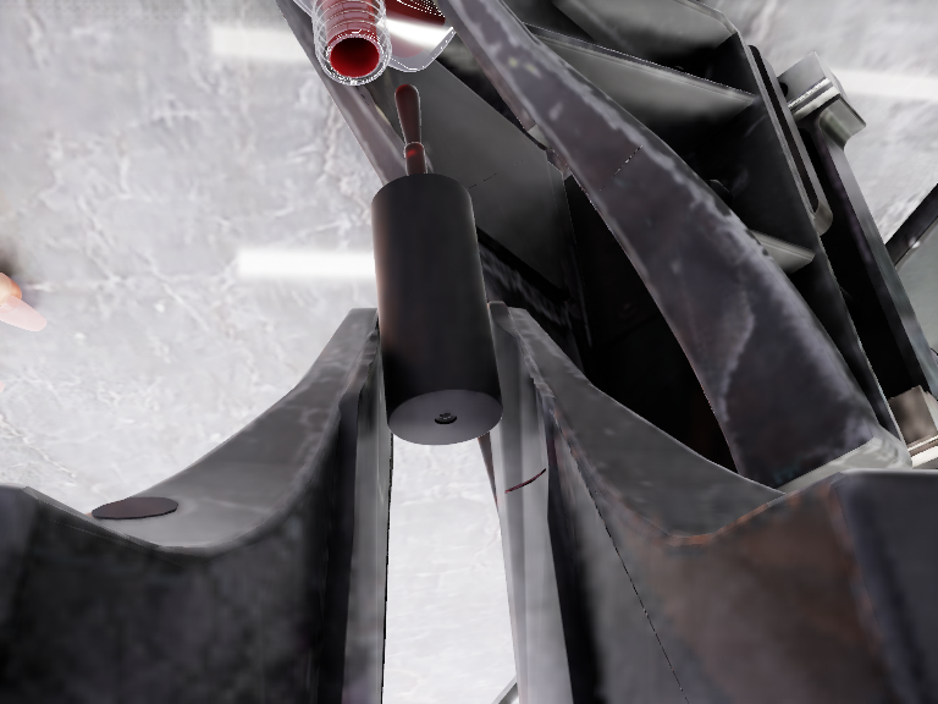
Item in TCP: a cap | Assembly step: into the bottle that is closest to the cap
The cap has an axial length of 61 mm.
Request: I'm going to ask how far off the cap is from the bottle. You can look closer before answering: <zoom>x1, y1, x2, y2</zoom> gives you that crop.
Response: <zoom>320, 20, 540, 240</zoom>
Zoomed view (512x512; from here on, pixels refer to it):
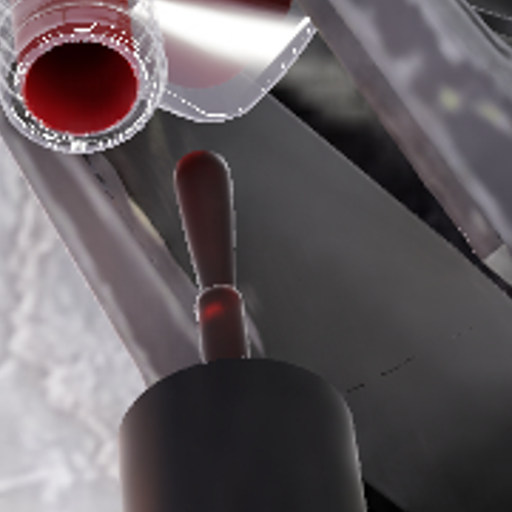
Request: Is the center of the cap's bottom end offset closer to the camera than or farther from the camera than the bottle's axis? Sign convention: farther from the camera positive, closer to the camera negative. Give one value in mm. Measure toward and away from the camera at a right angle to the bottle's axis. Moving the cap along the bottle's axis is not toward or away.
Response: 7.2
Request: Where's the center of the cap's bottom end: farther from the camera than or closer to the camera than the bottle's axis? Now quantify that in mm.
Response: 7.2 mm farther
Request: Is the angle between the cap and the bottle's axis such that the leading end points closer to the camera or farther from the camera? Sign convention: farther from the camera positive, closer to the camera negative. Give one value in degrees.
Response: -1
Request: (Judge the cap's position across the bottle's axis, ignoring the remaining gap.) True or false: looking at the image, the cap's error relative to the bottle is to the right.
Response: True
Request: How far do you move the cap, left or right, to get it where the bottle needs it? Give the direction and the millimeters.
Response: 7.5 mm left
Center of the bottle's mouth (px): (80, 89)
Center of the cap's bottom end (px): (200, 165)
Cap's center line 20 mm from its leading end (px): (225, 380)
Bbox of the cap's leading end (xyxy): [173, 144, 228, 186]
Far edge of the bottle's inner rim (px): (86, 132)
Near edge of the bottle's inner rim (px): (74, 43)
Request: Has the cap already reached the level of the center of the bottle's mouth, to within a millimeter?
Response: Yes
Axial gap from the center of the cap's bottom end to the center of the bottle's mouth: 0.4 mm
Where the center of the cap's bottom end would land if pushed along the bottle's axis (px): (200, 162)
